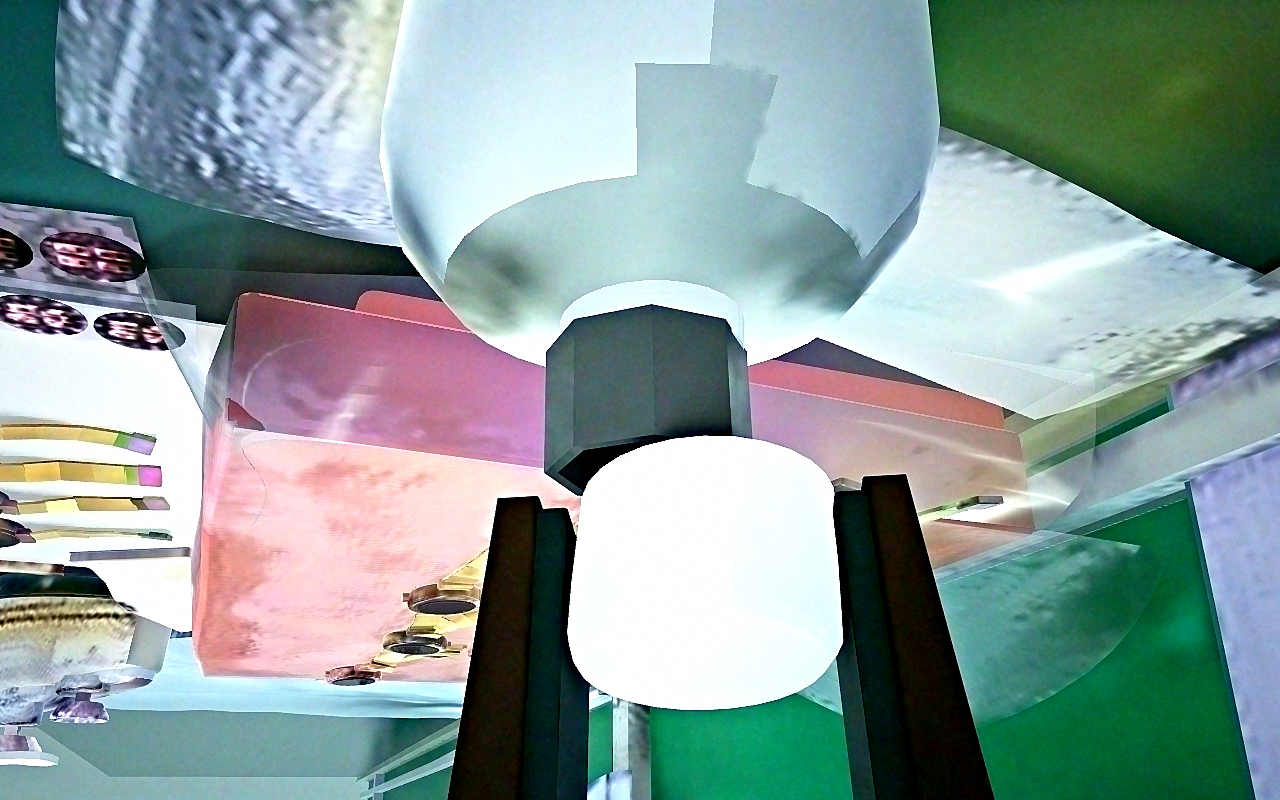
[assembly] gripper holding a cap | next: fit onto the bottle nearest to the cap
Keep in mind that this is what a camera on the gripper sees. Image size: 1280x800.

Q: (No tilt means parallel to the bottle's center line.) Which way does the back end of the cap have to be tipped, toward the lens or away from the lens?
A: Away from the lens
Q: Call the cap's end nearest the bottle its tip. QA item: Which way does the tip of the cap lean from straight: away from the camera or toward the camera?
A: The tip leans 13.6° away from the camera.
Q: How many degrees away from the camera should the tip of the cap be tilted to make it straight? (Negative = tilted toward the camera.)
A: -13.6°
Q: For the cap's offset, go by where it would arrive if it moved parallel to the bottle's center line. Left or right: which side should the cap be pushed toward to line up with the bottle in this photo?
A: left
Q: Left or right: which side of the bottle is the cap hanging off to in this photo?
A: right
